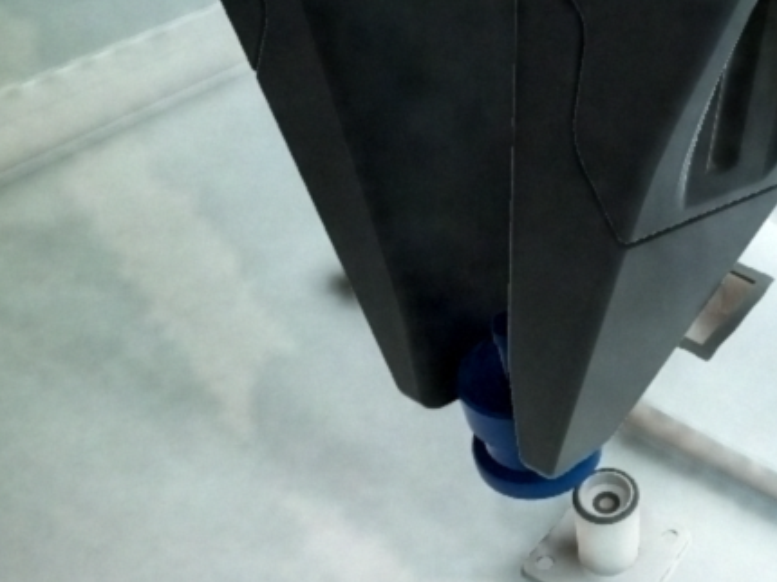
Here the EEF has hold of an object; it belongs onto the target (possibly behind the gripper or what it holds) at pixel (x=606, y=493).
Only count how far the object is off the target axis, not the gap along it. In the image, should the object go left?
No

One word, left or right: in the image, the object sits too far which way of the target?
left

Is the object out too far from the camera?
Yes

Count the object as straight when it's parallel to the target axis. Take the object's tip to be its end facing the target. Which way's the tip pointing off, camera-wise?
Toward the camera.

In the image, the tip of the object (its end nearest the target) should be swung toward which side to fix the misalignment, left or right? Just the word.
left

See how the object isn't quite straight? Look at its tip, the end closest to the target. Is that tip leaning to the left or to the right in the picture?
Right
